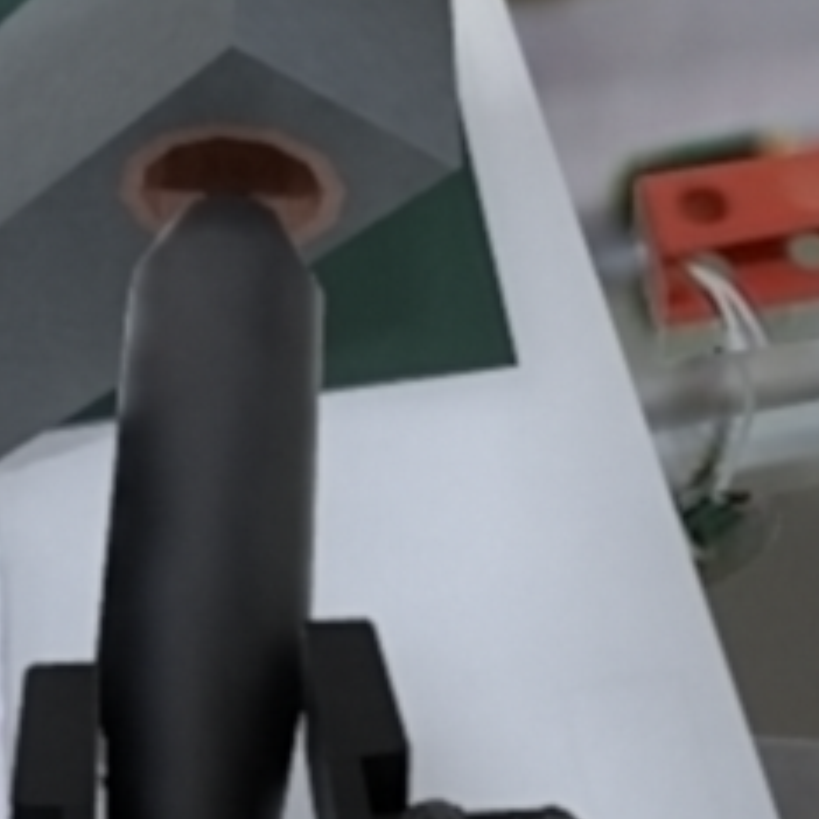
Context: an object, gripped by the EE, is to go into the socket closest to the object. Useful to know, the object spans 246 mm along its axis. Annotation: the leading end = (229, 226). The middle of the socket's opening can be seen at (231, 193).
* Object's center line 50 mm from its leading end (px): (205, 627)
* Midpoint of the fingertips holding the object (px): (199, 702)
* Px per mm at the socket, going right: 7.5
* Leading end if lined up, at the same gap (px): (228, 250)
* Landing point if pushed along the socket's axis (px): (233, 168)
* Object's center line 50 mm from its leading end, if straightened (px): (205, 627)

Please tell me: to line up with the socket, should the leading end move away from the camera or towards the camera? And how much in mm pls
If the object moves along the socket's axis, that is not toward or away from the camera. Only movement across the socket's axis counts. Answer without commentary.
Away, 5.4 mm

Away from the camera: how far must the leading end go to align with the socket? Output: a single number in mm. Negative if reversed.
+5.4
